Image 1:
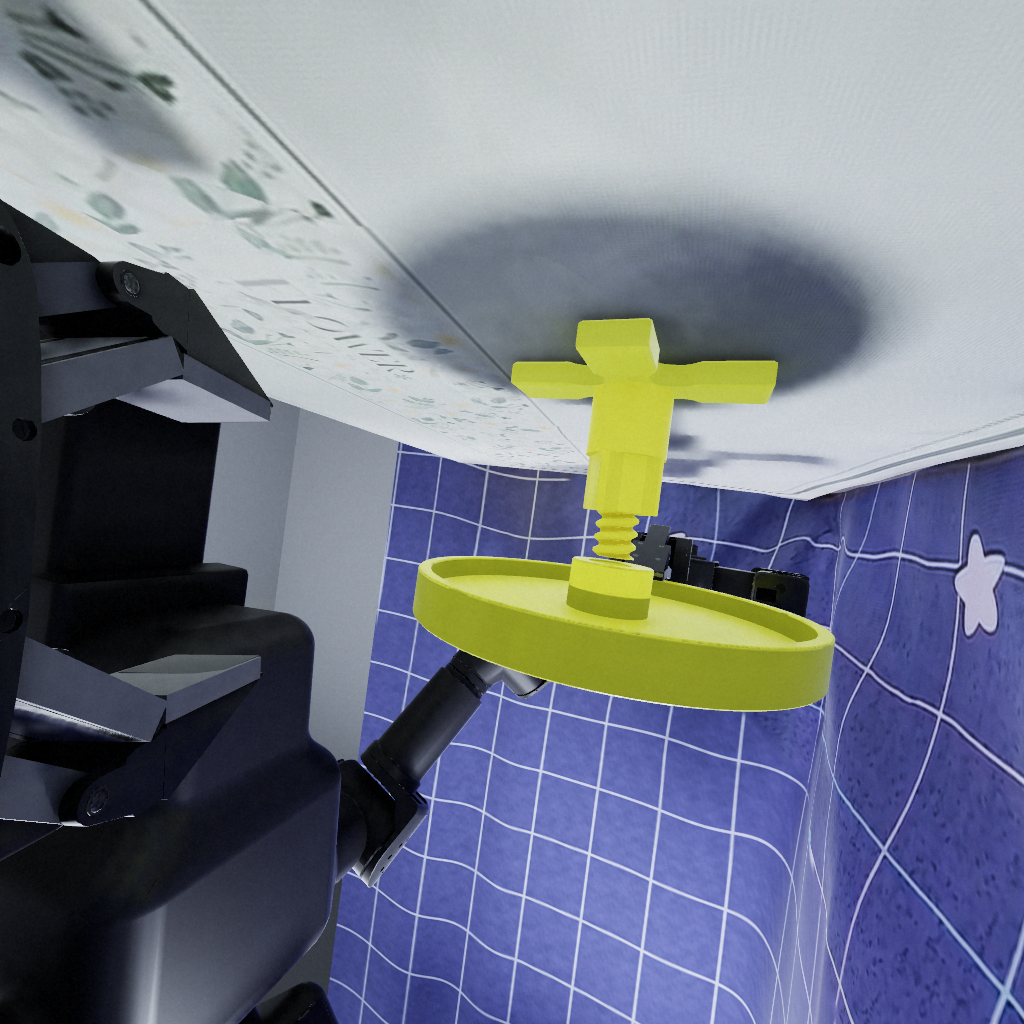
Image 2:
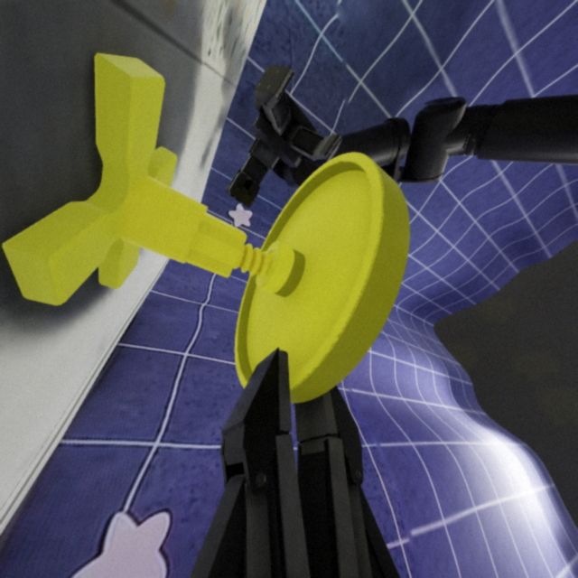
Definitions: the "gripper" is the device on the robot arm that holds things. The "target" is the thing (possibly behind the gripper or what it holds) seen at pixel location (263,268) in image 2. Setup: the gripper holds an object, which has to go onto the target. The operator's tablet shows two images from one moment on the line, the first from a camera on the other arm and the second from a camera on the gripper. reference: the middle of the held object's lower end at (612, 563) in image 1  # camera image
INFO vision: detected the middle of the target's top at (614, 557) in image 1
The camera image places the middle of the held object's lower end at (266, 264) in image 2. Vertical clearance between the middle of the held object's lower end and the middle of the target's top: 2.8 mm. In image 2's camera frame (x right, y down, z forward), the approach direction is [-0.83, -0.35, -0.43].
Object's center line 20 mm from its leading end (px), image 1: (607, 601)
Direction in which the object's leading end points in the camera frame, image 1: [0.14, -0.99, 0.00]
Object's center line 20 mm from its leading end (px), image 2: (287, 273)
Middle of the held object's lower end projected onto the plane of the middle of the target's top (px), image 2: (263, 262)
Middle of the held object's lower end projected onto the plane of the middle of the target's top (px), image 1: (613, 557)
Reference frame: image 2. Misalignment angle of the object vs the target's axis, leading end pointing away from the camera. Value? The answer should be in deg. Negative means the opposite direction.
1
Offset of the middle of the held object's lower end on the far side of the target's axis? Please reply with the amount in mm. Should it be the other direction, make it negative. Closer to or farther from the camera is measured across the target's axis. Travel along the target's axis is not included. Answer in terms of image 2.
6
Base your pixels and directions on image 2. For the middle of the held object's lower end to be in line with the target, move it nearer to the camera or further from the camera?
Nearer
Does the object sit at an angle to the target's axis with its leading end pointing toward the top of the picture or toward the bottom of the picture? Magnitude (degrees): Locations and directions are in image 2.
1° down
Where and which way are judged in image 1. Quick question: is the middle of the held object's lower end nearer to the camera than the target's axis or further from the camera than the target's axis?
Nearer
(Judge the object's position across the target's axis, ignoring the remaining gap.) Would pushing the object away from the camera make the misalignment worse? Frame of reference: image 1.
No
